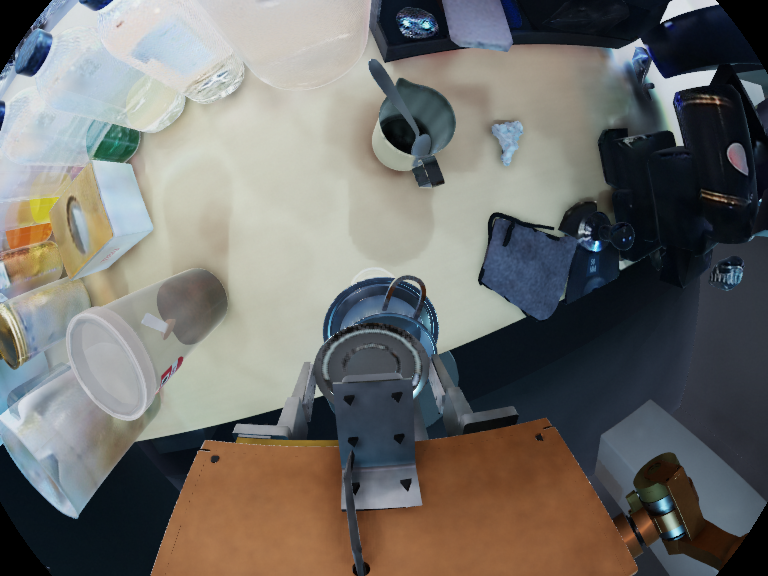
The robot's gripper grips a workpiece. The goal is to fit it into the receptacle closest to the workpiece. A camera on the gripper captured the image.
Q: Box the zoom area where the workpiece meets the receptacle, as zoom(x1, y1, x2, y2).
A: zoom(230, 260, 450, 480)
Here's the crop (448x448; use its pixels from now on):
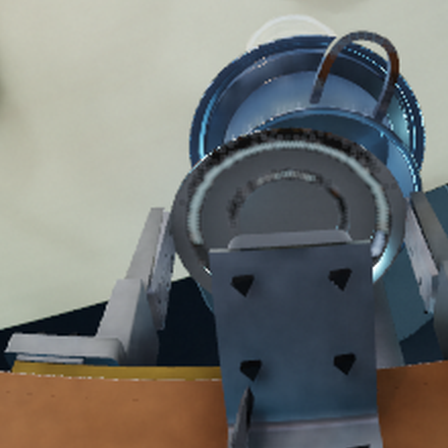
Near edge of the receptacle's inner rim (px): [307, 115]

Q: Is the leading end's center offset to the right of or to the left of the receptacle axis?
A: Left

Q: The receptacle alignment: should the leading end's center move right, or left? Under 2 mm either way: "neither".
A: Right

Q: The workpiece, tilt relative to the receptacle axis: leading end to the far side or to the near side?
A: Near side

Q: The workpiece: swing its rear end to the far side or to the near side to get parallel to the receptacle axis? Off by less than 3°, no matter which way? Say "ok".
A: Near side
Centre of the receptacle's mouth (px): [318, 206]
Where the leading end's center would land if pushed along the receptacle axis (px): [287, 209]
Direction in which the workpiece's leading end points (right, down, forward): [-0.07, -0.36, 0.93]
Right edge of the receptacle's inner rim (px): [415, 192]
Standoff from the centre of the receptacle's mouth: 0.0058 m
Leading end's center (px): [288, 218]
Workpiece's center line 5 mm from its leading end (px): [288, 227]
